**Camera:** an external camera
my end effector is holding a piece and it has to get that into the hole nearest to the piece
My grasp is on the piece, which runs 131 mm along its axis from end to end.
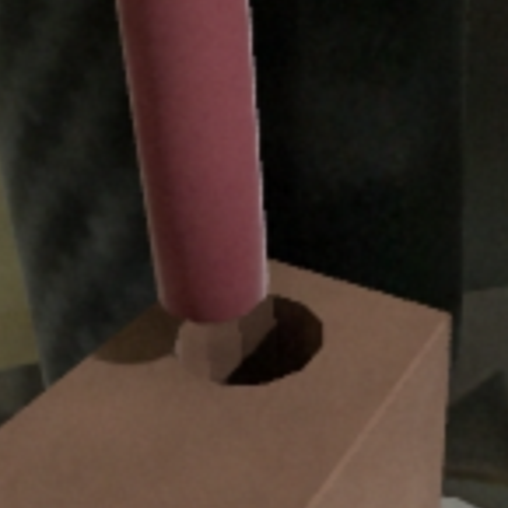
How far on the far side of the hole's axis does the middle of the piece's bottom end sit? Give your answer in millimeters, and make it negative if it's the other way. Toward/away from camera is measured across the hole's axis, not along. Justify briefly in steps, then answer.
Leading end at [215, 299], hole at [250, 336]
Gap along the axis ≈ 6.7 mm
Pushed straight in, it lands at [221, 363]
Its miss has a component of 23.1 px closer to the camera
Scale that way ≈ 7.21 px/mm
Offset = 23.1 / 7.21 = 3.2 mm
Final answer: -3.2
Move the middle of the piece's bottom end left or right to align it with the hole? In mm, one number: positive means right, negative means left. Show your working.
Leading end at [215, 299], hole at [250, 336]
Gap along the axis ≈ 6.7 mm
Pushed straight in, it lands at [221, 363]
Its miss has a component of 31.3 px left
Scale that way ≈ 11.74 px/mm
Offset = 31.3 / 11.74 = 2.7 mm
Final answer: 2.7
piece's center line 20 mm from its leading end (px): [191, 73]
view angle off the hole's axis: 52°
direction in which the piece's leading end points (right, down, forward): [-0.03, 0.87, 0.49]
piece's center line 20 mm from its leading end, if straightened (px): [194, 71]
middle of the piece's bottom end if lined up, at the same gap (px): [246, 274]
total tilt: 1°
